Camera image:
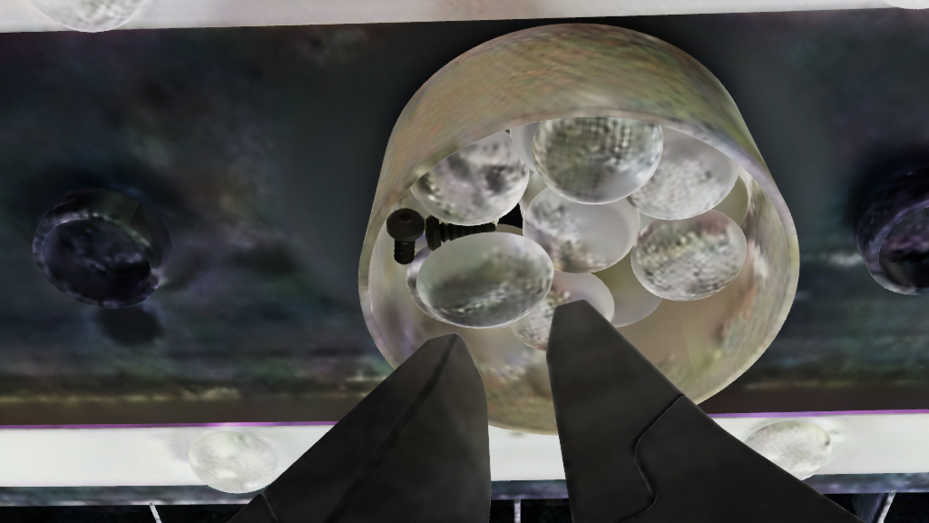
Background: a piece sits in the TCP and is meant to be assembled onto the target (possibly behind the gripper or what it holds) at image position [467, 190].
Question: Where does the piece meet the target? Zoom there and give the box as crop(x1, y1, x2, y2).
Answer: crop(330, 30, 660, 360)
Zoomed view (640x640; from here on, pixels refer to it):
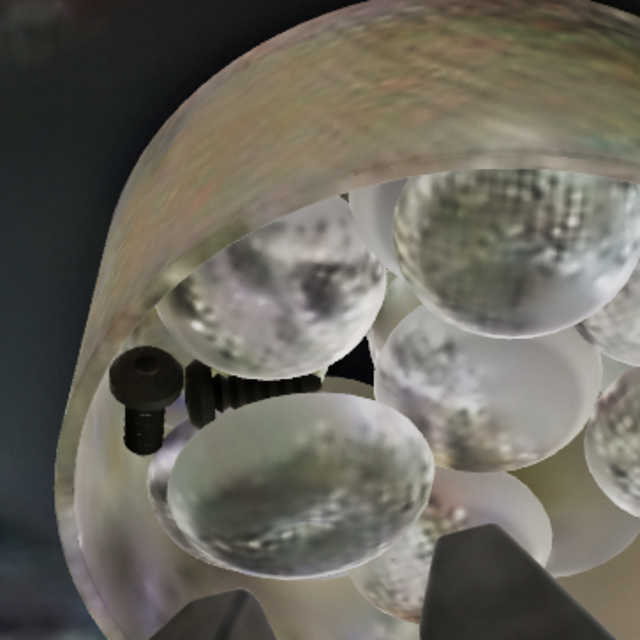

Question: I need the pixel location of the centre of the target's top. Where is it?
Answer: (267, 310)

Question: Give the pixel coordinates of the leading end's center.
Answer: (299, 472)

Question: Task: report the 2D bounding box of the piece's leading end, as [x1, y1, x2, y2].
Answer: [165, 389, 432, 546]

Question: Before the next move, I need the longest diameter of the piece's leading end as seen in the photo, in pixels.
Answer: 268 px

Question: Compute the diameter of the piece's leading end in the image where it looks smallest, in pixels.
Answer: 155 px

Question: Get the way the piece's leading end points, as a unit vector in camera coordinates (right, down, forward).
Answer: [-0.10, -0.80, 0.59]

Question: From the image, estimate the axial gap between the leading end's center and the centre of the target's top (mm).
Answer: 15.3 mm

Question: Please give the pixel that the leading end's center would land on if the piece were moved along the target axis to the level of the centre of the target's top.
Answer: (299, 318)

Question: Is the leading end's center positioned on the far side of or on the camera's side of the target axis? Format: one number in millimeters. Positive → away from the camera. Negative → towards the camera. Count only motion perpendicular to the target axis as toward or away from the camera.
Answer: +0.6

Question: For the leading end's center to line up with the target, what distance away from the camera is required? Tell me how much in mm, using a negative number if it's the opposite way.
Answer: -0.6

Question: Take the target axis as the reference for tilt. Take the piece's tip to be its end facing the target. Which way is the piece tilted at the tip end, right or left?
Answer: Left

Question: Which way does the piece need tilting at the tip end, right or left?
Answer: Right

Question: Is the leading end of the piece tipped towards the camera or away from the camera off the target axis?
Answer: towards

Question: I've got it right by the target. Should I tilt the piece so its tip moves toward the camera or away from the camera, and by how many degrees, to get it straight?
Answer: Tip away from the camera, 13°
